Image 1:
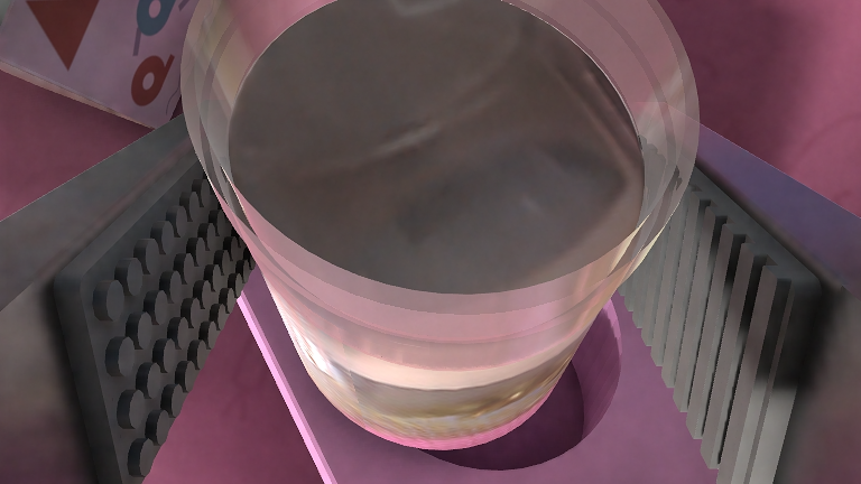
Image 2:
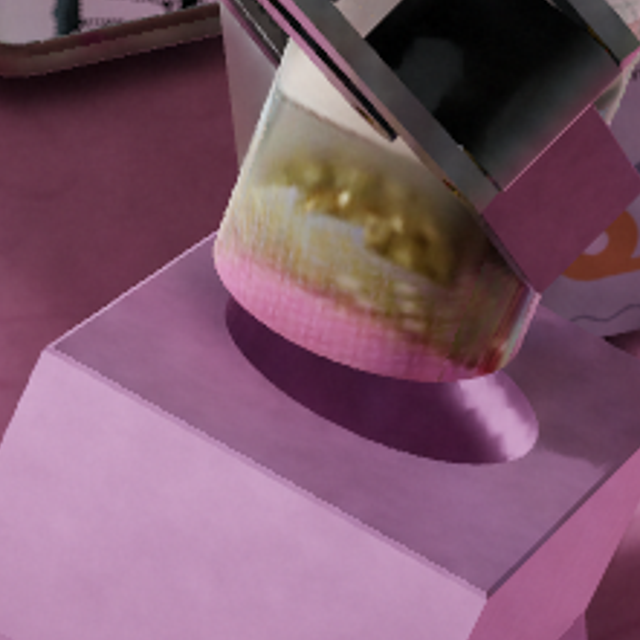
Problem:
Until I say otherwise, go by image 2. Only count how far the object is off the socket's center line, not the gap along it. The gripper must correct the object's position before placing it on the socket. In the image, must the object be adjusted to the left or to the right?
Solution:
To the right

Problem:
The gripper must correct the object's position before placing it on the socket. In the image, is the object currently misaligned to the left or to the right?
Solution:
To the left

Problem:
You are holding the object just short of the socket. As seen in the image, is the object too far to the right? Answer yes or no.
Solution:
No

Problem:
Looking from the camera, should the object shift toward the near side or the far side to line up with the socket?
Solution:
Near side

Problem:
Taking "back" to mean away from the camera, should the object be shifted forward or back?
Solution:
forward

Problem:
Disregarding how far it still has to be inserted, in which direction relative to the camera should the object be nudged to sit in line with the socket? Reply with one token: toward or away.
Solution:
toward

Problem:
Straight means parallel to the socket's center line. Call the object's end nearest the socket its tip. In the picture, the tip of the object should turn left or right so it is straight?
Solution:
left

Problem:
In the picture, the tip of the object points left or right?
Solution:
right

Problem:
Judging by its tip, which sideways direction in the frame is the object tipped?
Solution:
Right

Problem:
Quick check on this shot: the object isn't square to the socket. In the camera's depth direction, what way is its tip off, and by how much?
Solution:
Away from the camera, 4°

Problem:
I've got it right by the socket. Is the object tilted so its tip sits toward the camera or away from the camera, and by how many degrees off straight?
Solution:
Tip away from the camera, 4°

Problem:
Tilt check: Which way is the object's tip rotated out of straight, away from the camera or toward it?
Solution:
The tip is rotated 4° away from the camera.
